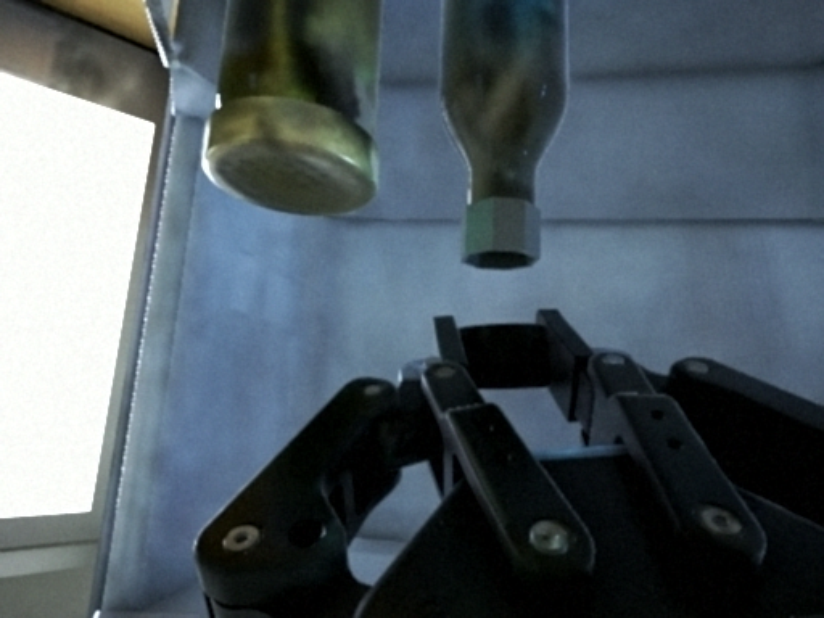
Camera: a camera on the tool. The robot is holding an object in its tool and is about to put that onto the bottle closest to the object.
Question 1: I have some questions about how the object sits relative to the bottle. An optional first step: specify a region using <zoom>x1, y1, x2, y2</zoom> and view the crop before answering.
<zoom>390, 170, 640, 420</zoom>
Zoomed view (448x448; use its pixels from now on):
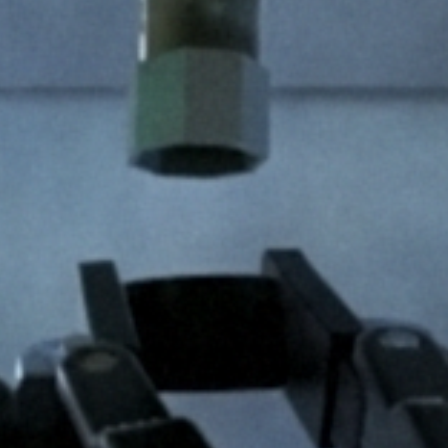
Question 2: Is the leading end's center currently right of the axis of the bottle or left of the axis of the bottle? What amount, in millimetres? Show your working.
Leading end at [196, 281], bottle at [195, 162]
Gap along the axis ≈ 20.6 mm
Pushed straight on, it lands at [197, 173]
Its miss has a component of 1.8 px right
Scale that way ≈ 5.48 px/mm
Offset = 1.8 / 5.48 = 0.3 mm
Answer: 0.3 mm right
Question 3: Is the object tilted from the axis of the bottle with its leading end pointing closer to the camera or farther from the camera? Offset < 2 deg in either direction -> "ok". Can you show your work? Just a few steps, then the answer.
If it were straight, the object would be seen about 82° from end-on
It's seen about 85° from end-on
Its tail end leans 85 - 82 = 3° farther from the camera, so its leading end points closer to the camera
Answer: closer
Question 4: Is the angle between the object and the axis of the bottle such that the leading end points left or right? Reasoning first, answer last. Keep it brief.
Leading end at [196, 281]
20 mm back along its center line: [202, 391]
If it were straight, that would be at [194, 391]
The difference has a component of 7.4 px right
At about 5.58 px/mm, that's 7.4 / 5.58 = 1.3 mm
Its tail end leans asin(1.3 / 20) = 4° that way, so its leading end points left
Answer: left
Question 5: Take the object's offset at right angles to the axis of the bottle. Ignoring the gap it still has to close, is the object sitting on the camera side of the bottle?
No
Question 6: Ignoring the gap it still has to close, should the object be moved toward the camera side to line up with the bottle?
Yes
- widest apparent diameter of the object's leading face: 168 px
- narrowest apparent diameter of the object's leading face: 14 px
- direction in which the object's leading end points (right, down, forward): [-0.03, -0.99, 0.13]
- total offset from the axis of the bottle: 8.1 mm
